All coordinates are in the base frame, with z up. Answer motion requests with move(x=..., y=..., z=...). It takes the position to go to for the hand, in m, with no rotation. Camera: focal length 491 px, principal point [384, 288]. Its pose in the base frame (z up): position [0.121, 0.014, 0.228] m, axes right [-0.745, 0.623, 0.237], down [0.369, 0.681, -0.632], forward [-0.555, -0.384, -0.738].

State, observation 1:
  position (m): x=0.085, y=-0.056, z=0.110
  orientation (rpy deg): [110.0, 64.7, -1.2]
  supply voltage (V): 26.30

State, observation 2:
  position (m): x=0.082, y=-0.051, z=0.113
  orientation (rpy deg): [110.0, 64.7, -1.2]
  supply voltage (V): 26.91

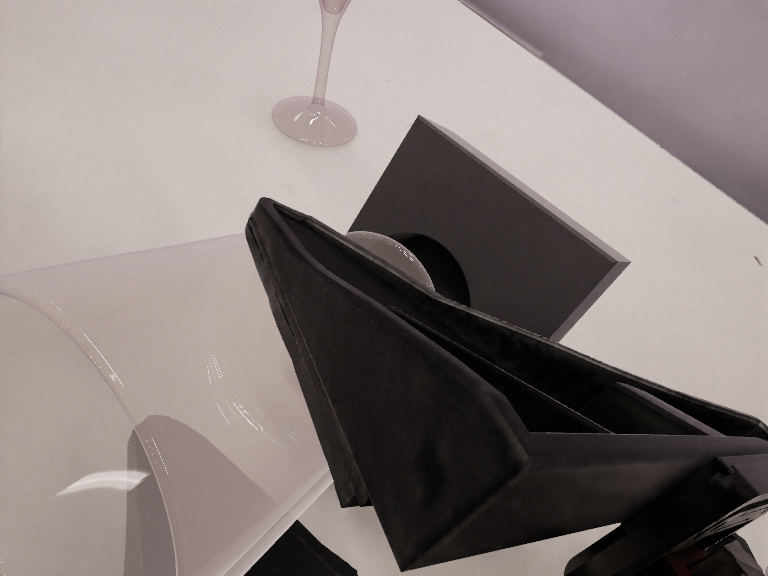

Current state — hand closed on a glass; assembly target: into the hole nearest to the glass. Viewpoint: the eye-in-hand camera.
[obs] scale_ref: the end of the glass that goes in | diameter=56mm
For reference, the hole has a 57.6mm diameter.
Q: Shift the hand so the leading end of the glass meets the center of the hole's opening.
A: move(x=0.059, y=-0.051, z=0.101)

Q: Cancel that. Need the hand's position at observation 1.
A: x=0.085, y=-0.056, z=0.110
